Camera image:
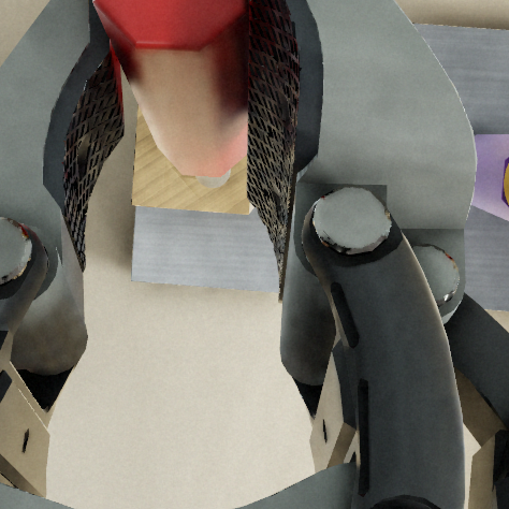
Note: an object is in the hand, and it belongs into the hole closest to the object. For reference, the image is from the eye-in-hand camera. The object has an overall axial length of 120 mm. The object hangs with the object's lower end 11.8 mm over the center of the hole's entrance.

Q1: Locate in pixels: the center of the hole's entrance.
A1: x=194, y=151
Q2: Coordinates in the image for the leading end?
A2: x=212, y=171
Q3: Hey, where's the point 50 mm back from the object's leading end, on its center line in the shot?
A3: x=202, y=120
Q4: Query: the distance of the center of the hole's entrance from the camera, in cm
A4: 24.2 cm
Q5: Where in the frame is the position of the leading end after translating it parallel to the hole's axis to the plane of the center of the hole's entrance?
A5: x=217, y=169
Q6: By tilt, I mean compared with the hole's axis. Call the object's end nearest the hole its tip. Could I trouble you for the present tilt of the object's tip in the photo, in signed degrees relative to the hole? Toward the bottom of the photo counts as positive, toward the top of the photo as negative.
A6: +13°
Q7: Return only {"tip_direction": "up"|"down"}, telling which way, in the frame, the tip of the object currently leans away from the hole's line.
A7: {"tip_direction": "down"}
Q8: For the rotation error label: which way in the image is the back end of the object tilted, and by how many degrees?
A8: Right, 4°
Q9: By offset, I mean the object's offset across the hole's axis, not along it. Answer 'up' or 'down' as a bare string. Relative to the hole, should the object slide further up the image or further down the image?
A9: up
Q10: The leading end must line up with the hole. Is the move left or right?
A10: left
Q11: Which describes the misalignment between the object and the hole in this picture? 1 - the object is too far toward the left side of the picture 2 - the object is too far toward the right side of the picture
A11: 2
